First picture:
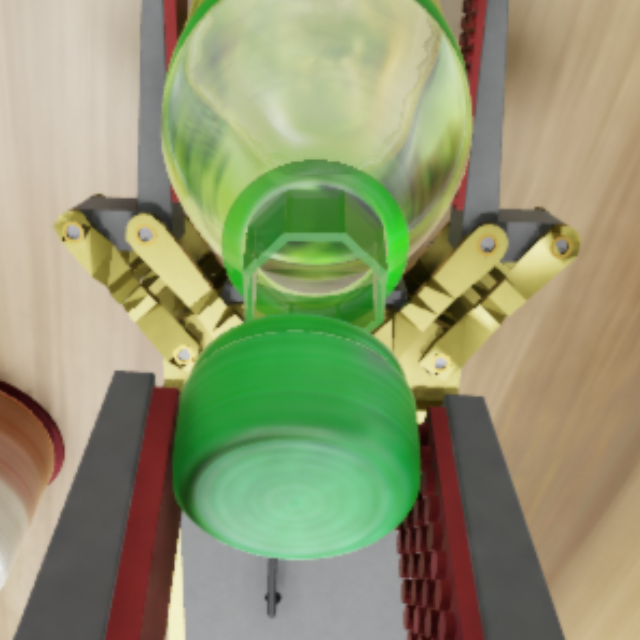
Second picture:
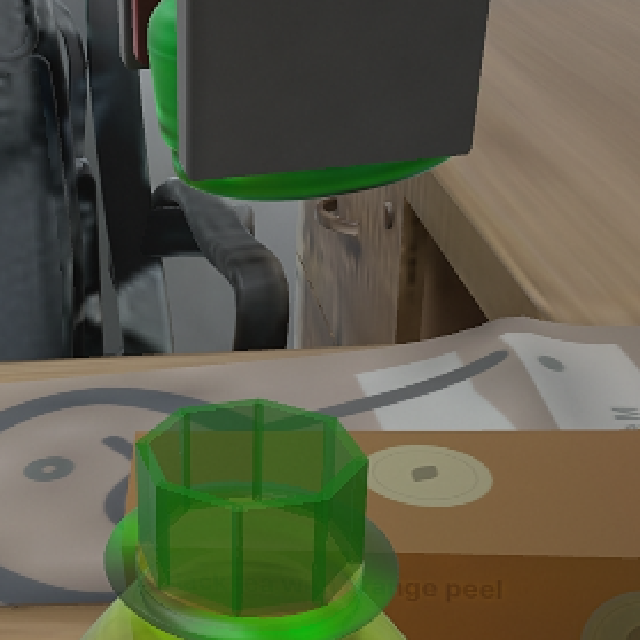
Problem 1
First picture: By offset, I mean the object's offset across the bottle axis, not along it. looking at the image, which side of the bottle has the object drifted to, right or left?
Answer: left
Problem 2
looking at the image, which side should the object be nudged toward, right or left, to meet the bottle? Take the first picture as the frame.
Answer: right
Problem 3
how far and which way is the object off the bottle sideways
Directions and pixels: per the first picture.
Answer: 2.1 mm left
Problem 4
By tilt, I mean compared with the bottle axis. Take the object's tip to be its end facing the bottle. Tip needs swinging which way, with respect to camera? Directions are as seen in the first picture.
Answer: Away from the camera.
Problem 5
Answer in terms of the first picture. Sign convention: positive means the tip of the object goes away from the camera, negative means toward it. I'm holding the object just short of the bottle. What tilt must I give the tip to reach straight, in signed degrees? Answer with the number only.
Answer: 6
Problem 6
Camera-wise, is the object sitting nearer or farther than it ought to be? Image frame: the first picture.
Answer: nearer
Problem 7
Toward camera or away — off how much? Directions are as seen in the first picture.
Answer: 7.2 mm toward the camera.
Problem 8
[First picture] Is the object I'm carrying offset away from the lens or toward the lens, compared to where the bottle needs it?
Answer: It's offset toward the lens.
